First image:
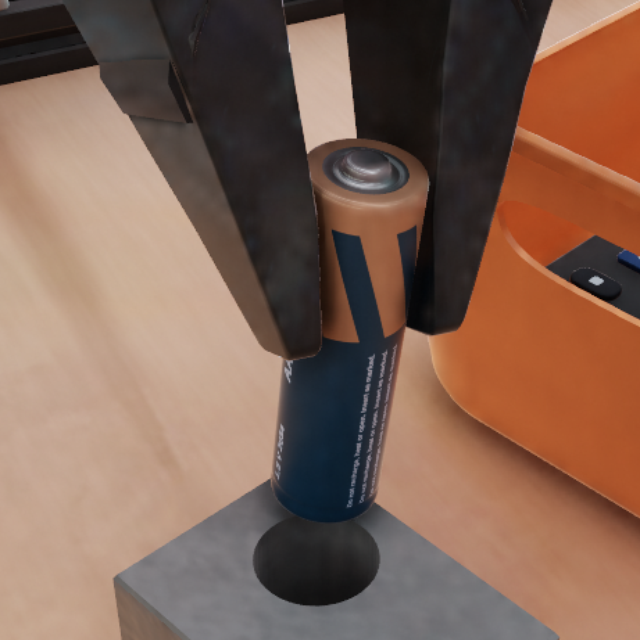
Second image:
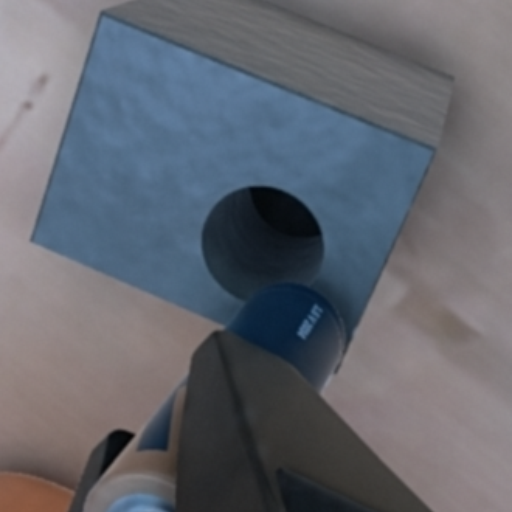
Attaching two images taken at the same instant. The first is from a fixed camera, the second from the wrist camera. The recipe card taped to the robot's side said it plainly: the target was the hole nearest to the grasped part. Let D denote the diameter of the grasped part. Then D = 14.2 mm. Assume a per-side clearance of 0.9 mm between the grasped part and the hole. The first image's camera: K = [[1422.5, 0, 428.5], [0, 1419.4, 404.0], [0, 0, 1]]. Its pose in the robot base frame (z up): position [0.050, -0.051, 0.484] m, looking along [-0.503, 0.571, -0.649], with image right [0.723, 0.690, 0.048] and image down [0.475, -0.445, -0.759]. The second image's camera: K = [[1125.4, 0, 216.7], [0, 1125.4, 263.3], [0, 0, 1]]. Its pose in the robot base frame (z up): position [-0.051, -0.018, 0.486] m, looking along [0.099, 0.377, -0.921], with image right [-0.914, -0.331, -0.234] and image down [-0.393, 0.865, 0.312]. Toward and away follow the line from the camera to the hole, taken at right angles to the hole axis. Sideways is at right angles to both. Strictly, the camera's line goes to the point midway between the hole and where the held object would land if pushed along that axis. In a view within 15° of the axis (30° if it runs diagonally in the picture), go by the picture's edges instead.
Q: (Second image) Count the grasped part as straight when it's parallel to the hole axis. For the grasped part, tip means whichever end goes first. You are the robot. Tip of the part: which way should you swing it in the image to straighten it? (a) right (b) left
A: b
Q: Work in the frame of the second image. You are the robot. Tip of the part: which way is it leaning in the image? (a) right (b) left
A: a
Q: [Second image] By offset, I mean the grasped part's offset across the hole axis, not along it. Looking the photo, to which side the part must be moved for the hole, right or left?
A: Left
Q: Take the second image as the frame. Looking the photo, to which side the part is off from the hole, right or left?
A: Right
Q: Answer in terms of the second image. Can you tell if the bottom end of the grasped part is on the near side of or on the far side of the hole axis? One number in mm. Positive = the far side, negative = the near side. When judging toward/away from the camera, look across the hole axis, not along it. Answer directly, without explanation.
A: +8
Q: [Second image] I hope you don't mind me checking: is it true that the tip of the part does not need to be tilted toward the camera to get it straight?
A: Yes
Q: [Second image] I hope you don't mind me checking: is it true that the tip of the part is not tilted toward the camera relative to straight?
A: No
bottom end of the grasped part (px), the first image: [324, 486]
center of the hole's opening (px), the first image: [316, 558]
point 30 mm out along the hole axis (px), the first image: [315, 374]
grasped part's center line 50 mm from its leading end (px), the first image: [367, 162]
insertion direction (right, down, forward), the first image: [-0.05, 0.76, 0.65]
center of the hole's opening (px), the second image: [261, 246]
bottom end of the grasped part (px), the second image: [292, 331]
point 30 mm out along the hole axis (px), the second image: [204, 333]
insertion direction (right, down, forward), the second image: [0.23, -0.31, 0.92]
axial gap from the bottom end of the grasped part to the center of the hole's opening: 1 mm
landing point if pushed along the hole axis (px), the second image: [294, 328]
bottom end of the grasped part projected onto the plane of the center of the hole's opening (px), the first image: [324, 493]
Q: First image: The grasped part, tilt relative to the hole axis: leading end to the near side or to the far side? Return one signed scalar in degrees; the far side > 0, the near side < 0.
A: +1
